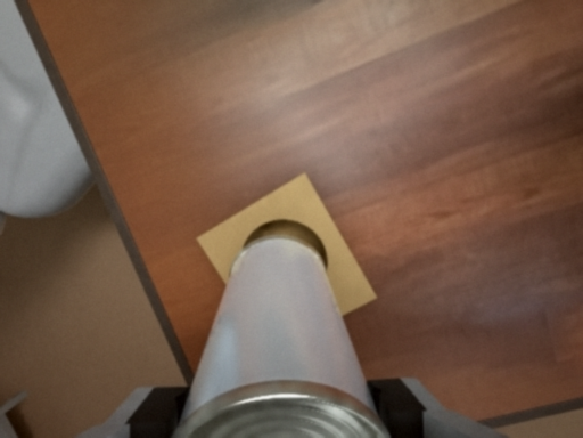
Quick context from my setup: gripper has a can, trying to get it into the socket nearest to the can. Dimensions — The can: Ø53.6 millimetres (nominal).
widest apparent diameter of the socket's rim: 88 px
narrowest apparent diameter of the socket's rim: 83 px
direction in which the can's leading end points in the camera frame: [-0.05, -0.30, 0.95]
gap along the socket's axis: 29.6 mm
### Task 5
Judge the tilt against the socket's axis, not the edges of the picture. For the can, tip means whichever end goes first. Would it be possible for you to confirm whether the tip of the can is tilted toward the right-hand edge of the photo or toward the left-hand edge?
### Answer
It is tilted toward the left-hand edge.
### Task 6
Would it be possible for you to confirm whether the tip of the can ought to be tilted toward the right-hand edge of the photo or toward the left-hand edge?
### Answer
It ought to be tilted toward the right-hand edge.
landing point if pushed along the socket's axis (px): (283, 262)
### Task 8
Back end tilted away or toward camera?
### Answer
away
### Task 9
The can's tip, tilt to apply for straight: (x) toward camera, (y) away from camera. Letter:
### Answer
y
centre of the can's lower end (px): (278, 279)
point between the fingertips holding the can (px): (280, 403)
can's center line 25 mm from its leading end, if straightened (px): (272, 300)
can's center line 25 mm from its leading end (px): (278, 307)
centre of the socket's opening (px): (283, 262)
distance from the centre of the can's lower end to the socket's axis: 0.1 mm
